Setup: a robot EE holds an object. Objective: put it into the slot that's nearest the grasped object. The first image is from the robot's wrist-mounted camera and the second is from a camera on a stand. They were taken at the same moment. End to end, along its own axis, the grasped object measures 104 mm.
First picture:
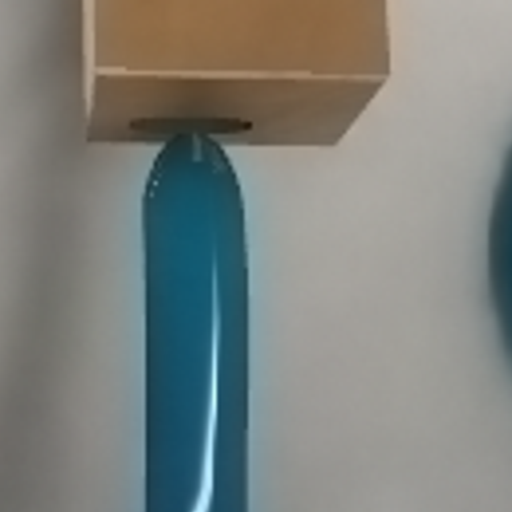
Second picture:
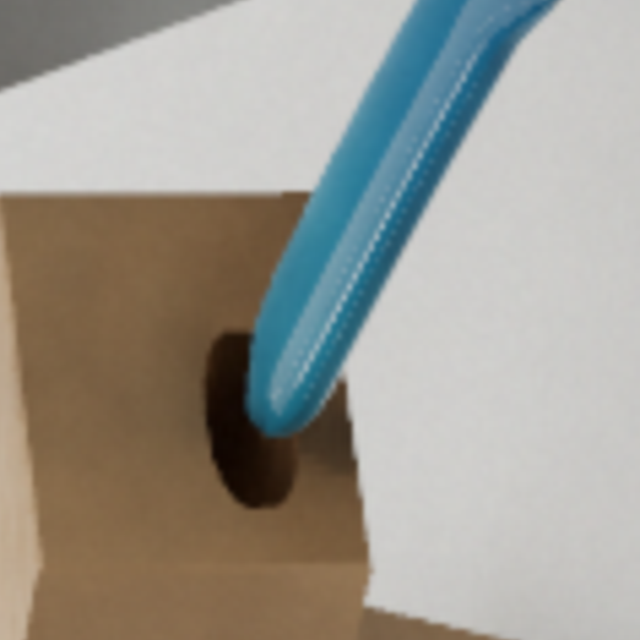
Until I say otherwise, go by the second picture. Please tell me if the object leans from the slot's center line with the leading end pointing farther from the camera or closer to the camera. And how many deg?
4° closer

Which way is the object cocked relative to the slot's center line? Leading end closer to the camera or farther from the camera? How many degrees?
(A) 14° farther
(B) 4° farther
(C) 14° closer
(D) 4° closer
D

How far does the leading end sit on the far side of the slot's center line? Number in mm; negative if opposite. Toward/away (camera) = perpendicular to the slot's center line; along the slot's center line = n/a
0.4

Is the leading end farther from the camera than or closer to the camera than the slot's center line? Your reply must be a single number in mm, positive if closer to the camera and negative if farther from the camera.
-0.4

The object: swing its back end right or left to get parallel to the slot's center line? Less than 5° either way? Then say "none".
Left
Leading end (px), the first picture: (191, 134)
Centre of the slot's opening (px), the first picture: (190, 125)
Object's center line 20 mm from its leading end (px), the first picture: (194, 308)
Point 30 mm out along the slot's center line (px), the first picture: (197, 386)
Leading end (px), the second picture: (261, 409)
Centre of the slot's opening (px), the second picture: (250, 419)
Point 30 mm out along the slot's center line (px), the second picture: (311, 131)
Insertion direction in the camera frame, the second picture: [-0.13, 0.60, 0.79]
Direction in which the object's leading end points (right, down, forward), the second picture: [-0.32, 0.60, 0.73]
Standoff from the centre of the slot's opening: 0.8 mm
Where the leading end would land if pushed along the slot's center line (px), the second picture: (260, 416)
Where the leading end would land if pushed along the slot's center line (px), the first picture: (191, 127)
